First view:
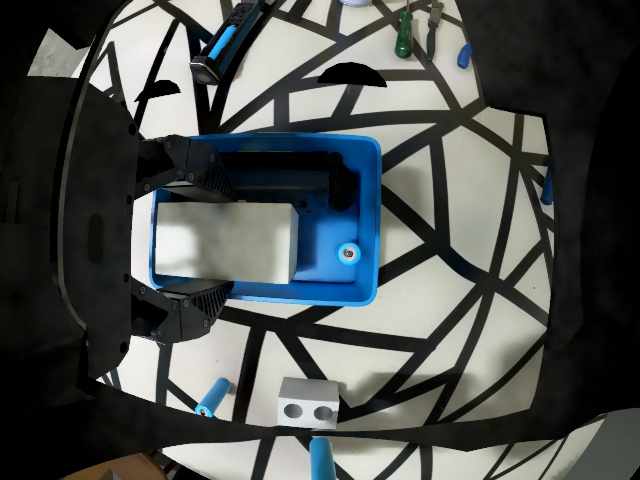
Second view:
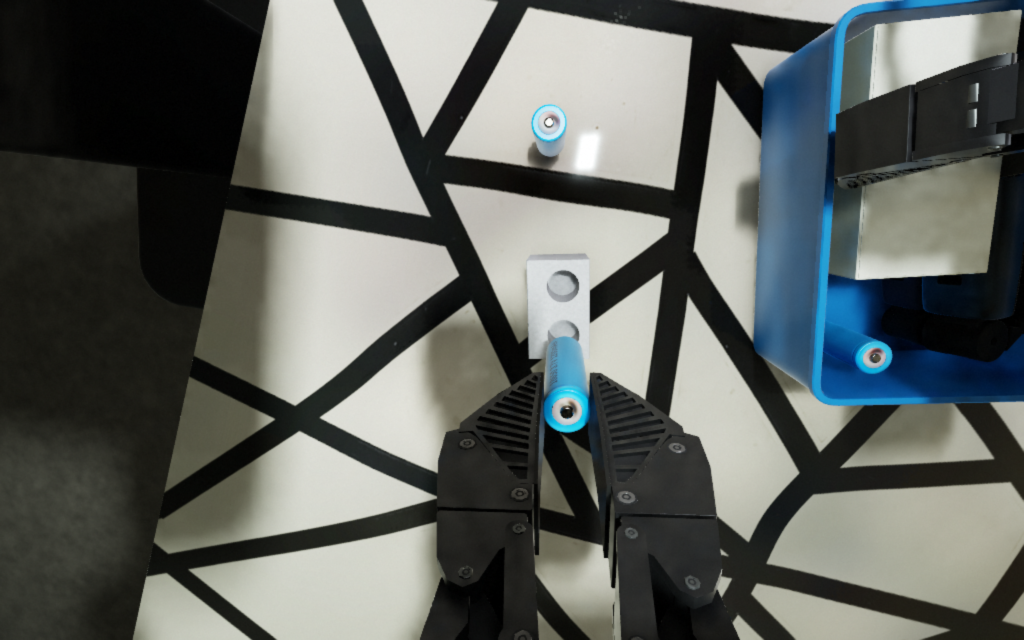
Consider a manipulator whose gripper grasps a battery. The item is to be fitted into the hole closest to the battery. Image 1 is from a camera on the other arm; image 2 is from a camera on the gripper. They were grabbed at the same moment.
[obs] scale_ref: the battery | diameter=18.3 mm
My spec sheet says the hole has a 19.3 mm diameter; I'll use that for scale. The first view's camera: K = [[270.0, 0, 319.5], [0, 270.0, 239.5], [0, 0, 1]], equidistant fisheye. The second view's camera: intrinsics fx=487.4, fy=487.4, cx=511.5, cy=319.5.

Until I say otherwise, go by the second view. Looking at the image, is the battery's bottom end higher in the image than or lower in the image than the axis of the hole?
higher
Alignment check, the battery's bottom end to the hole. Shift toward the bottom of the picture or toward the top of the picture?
down
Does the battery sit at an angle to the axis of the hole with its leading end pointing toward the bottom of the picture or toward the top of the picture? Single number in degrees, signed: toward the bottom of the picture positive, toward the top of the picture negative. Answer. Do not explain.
-3
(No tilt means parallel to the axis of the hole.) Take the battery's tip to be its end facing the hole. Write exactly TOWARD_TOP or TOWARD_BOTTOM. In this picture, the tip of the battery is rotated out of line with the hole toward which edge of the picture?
TOWARD_TOP
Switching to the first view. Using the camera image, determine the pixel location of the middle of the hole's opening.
[323, 413]
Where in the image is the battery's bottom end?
[320, 444]
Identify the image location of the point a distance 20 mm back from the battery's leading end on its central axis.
[321, 459]
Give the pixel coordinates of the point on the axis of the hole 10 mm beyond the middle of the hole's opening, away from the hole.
[323, 419]
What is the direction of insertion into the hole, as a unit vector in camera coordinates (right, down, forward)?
[0.00, 0.01, 1.00]
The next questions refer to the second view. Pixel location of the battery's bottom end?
[564, 353]
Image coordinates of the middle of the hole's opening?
[563, 335]
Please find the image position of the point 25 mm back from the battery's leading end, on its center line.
[565, 371]
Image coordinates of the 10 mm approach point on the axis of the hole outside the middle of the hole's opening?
[563, 339]
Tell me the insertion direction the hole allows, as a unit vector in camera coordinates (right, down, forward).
[0.09, -0.21, 0.97]
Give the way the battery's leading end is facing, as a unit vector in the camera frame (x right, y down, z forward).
[0.09, -0.27, 0.96]
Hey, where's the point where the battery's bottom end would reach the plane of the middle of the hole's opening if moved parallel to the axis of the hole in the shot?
[563, 331]
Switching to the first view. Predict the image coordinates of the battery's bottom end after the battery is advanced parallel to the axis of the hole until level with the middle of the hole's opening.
[320, 413]
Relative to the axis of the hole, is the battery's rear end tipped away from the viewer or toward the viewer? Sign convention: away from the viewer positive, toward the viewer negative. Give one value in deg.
0
